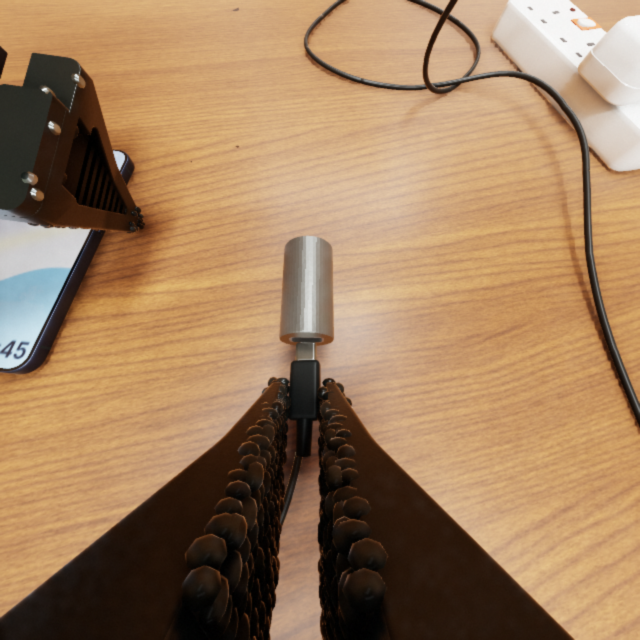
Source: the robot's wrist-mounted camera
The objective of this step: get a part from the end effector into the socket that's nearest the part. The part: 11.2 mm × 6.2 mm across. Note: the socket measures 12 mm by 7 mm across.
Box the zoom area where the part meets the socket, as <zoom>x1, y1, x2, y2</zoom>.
<zoom>230, 310, 370, 450</zoom>
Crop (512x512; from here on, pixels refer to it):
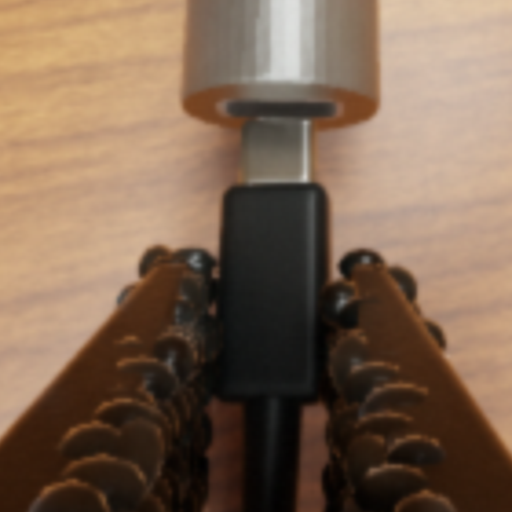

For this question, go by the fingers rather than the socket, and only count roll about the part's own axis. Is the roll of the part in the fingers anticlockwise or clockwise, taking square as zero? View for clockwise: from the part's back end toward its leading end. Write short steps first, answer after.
Across its leading end, its midline runs from (242, 120) to (316, 117)
Square in the fingers, that would run from (241, 118) to (316, 119)
So it's rolled about 10° anticlockwise
Answer: Anticlockwise

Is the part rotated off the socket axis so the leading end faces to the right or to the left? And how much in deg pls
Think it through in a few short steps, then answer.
Leading end at (279, 118)
30 mm back along its center line: (271, 417)
If it were straight, that would be at (272, 417)
The difference has a component of 0.8 px to the left
At about 10.38 px/mm, that's 0.8 / 10.38 = 0.1 mm
Its back end leans asin(0.1 / 30) = 0° that way
Answer: 0°

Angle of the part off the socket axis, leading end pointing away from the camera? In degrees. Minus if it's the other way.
5

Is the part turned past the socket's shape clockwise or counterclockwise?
counterclockwise

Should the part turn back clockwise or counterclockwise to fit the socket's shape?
clockwise

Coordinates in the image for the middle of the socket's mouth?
(280, 109)

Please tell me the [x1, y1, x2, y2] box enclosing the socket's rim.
[221, 100, 337, 118]

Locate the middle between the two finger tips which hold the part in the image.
(271, 321)

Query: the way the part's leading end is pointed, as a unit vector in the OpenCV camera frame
[0.00, -0.91, 0.41]

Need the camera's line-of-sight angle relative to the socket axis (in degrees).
75°

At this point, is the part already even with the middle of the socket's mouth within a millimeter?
Yes

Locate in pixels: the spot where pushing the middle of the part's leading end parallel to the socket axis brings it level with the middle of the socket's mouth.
(279, 113)
